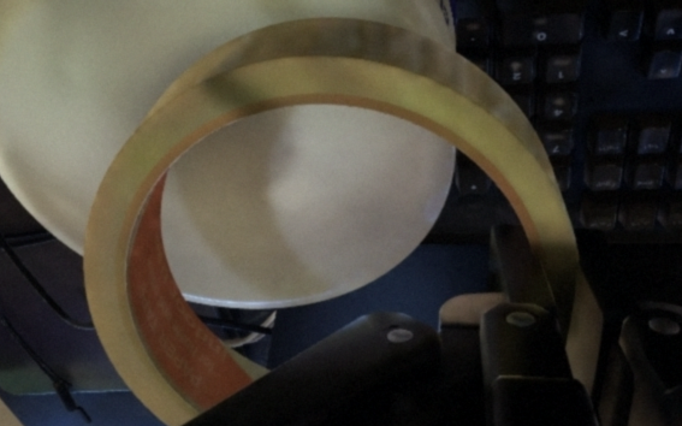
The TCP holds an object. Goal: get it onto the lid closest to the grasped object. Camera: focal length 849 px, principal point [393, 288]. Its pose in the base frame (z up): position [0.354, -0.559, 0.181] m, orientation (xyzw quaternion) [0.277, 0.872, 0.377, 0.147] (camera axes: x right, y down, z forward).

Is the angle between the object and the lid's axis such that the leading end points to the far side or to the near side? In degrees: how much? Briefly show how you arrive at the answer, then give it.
If it were straight, the object would be seen about 45° from end-on
It's seen about 28° from end-on
Its rear end leans 45 - 28 = 17° to the near side, so its leading end points to the far side
Answer: far side, 17°
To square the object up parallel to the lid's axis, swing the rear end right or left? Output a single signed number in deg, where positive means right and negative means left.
3
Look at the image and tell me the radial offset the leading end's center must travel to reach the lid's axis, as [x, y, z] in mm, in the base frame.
[19.3, -23.3, 0.0]
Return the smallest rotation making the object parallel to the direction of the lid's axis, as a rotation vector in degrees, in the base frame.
[-13, 11, 0]
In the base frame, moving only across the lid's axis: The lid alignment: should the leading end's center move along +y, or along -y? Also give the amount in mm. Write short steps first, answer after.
Move right ≈ -30.2 mm, along [-0.63, 0.78, 0.00]
Move to the far side ≈ 0.2 mm, along [0.78, 0.63, 0.00]
y: -30.2 × 0.78 + 0.2 × 0.63 = -23.4 mm
Answer: -y, 23.4 mm
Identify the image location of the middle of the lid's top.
[213, 164]
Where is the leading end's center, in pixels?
[342, 240]
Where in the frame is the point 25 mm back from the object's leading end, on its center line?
[332, 302]
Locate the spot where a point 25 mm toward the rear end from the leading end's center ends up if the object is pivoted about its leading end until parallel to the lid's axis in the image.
[331, 330]
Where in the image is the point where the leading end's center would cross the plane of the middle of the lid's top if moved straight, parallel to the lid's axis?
[348, 193]
